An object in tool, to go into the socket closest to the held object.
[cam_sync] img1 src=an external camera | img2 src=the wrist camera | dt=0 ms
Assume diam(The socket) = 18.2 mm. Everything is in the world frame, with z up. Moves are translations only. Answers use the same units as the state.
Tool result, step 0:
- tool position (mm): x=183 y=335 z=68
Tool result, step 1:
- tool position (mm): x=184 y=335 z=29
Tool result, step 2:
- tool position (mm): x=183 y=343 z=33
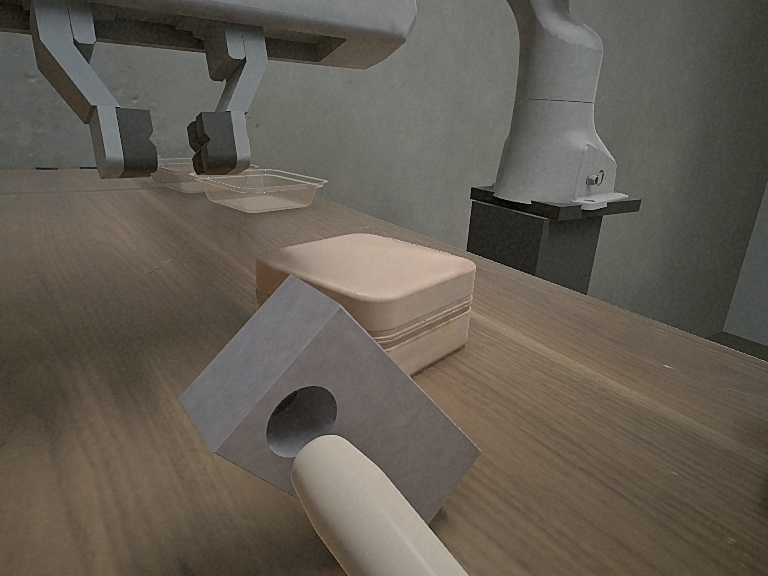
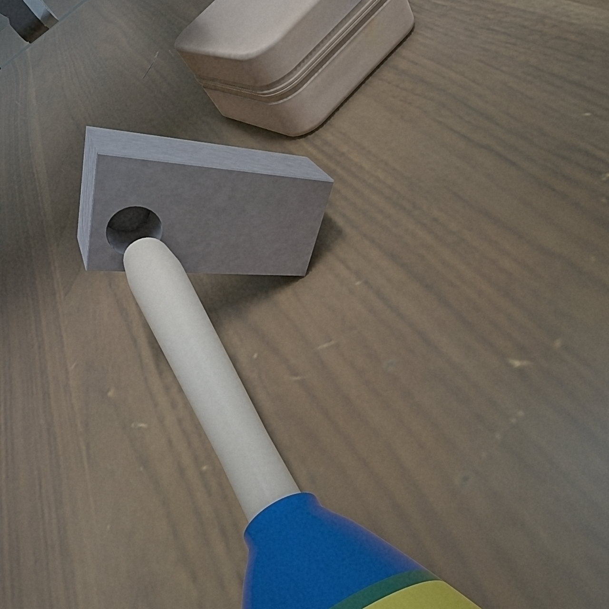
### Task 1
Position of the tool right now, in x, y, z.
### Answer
x=183 y=343 z=33
